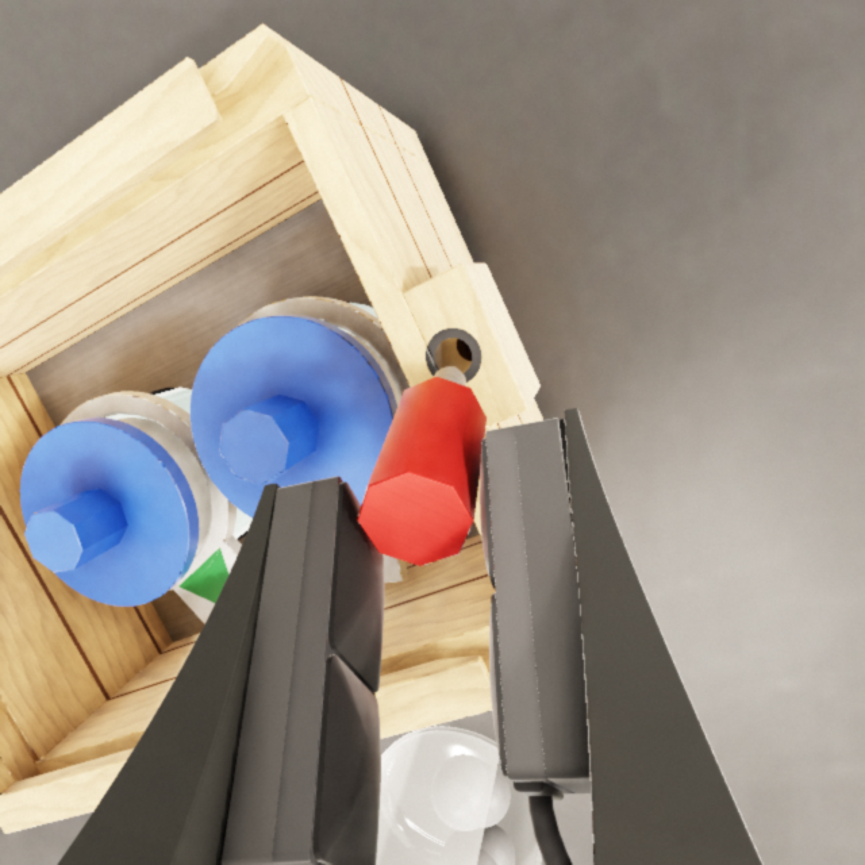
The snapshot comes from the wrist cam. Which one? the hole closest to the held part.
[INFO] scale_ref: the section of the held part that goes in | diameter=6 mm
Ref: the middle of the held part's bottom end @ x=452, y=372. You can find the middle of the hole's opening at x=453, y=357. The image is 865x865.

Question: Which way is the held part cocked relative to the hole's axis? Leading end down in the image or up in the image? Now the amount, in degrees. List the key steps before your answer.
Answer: Leading end at x=452, y=372
30 mm back along its center line: x=430, y=455
If it were straight, that would be at x=406, y=405
The difference has a component of 50.9 px down in the image
At about 6.64 px/mm, that's 50.9 / 6.64 = 7.7 mm
Its back end leans asin(7.7 / 30) = 15° that way, so its leading end points up in the image
Answer: 15 deg up
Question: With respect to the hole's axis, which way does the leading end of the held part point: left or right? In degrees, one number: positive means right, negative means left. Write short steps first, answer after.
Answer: Leading end at x=452, y=372
30 mm back along its center line: x=430, y=455
If it were straight, that would be at x=406, y=405
The difference has a component of 21.6 px right
At about 6.63 px/mm, that's 21.6 / 6.63 = 3.3 mm
Its back end leans asin(3.3 / 30) = 6° that way, so its leading end points left
Answer: -6
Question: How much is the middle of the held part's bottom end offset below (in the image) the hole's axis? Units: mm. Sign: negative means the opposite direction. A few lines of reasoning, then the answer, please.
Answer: Leading end at x=452, y=372, hole at x=453, y=357
Gap along the axis ≈ 2.7 mm
Pushed straight in, it lands at x=455, y=370
Its miss has a component of 13.6 px down in the image
Scale that way ≈ 5.22 px/mm
Offset = 13.6 / 5.22 = 2.6 mm
Answer: 2.6
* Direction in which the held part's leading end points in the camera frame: [0.13, -0.49, 0.86]
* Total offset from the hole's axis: 2.6 mm
